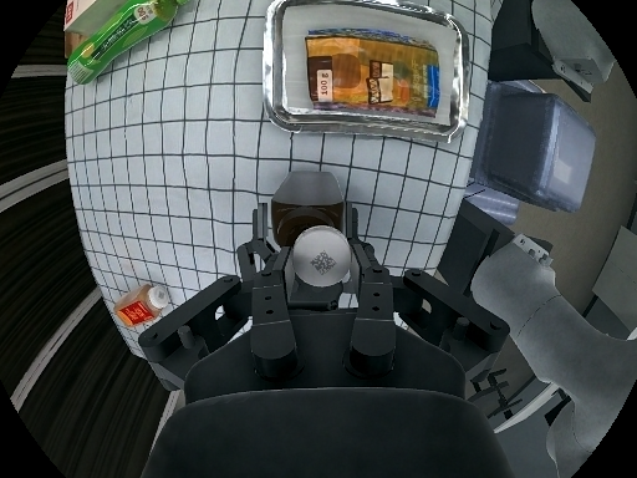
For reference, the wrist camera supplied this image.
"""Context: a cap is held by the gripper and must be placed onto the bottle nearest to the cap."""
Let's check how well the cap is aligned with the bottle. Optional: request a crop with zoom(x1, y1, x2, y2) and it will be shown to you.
zoom(250, 210, 390, 350)
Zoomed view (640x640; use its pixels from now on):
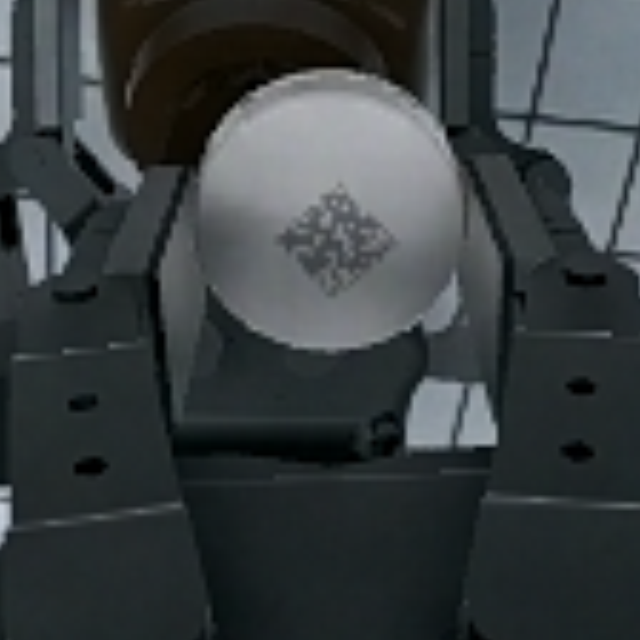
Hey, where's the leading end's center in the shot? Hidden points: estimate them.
(329,198)
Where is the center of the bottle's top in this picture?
(259,169)
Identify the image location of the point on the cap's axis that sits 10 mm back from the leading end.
(329,221)
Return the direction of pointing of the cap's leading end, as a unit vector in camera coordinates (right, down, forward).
[0.01, -0.26, 0.97]
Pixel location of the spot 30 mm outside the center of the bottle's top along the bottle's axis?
(253,281)
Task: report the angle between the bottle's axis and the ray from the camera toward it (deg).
29
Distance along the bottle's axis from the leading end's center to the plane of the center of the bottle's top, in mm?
9.4 mm
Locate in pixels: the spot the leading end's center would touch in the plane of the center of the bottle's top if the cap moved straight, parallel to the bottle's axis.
(327,167)
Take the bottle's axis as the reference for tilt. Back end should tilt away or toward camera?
away
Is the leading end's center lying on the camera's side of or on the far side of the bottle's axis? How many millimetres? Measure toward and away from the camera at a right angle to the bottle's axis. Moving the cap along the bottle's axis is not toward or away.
0.4 mm to the camera's side
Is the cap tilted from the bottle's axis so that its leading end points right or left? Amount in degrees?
2° right
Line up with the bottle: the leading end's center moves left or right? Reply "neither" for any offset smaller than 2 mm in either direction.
left
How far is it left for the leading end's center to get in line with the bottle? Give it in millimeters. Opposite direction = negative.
10.5
